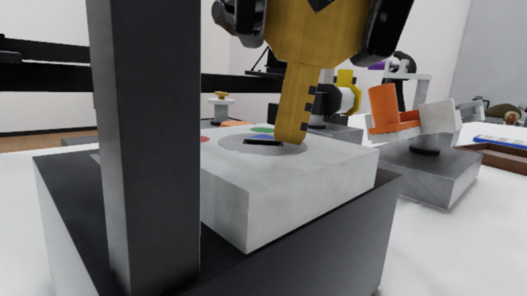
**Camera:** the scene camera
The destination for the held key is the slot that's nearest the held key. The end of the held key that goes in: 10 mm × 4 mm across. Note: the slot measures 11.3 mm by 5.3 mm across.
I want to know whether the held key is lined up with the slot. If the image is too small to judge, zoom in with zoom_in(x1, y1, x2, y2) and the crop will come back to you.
zoom_in(220, 30, 380, 190)
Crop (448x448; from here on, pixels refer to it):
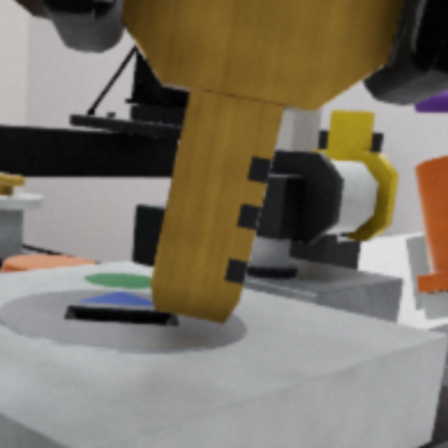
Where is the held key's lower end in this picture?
[189, 315]
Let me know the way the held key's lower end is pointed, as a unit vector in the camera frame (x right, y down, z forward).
[-0.19, 0.96, 0.23]
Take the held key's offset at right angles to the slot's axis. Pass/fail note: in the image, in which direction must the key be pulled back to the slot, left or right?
Left
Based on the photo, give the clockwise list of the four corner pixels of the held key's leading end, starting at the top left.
[150, 305], [227, 321], [229, 326], [149, 310]
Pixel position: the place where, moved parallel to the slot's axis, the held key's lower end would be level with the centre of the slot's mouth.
[187, 329]
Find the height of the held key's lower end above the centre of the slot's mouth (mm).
1.6
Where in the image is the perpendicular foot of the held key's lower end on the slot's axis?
[122, 302]
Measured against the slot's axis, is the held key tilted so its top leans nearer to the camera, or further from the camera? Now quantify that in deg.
1.6° further
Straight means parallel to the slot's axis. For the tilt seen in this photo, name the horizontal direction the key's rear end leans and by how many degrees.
Right, 7.2°
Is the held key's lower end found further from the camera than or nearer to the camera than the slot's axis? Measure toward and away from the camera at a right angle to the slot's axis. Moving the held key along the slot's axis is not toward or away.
nearer
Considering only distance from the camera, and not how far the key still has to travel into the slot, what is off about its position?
It is too close to the camera
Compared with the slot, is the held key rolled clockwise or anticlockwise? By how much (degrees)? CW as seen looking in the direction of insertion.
4.6° clockwise
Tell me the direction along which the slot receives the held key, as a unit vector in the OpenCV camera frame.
[-0.06, 0.97, 0.25]
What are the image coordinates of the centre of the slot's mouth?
[121, 315]
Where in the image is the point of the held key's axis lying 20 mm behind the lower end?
[228, 137]
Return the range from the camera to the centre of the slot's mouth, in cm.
9.2 cm
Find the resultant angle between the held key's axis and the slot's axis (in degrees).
7.4
